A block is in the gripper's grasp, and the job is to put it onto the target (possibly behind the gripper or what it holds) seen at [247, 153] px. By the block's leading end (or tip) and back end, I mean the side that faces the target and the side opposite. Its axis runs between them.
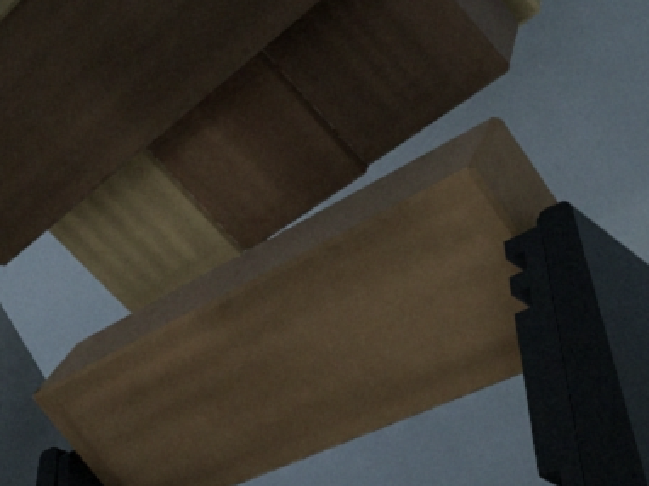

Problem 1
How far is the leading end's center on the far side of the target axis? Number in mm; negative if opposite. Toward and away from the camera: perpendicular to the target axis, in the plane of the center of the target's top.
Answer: 6.5
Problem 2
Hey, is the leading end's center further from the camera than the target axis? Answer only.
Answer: yes
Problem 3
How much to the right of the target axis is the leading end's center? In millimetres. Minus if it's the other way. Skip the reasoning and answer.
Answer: 15.6
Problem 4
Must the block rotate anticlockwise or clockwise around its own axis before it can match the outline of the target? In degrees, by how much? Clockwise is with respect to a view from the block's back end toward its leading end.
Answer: anticlockwise, 5°
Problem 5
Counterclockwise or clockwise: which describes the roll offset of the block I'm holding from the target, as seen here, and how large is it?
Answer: Clockwise, 5°.
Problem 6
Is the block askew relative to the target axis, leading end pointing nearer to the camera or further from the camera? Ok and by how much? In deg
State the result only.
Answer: further, 1°
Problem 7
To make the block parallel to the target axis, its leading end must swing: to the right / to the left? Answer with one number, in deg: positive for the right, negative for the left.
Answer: -6
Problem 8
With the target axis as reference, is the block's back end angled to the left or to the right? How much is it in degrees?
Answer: left, 6°
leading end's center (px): x=313, y=314
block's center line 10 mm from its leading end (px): x=285, y=360
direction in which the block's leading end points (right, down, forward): [0.39, -0.50, 0.77]
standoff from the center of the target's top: 16.2 mm
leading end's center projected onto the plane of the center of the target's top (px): x=341, y=242
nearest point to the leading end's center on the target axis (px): x=211, y=219
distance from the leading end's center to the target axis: 16.9 mm
